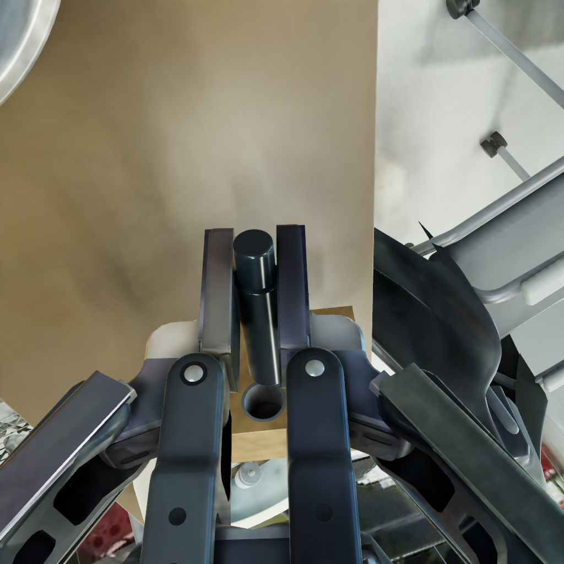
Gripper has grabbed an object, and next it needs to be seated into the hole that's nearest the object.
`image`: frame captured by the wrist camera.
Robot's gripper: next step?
Swing the object's rear end 4° to the near side, pivoting on its leading end. Move the object 3.5 mm left and 5.3 mm to the far side. Then push it straight in.
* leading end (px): (269, 369)
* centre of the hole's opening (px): (263, 400)
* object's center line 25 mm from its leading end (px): (262, 318)
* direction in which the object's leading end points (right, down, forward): [0.05, 0.65, 0.75]
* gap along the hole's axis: 30.5 mm
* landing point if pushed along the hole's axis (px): (276, 412)
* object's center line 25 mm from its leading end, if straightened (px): (261, 323)
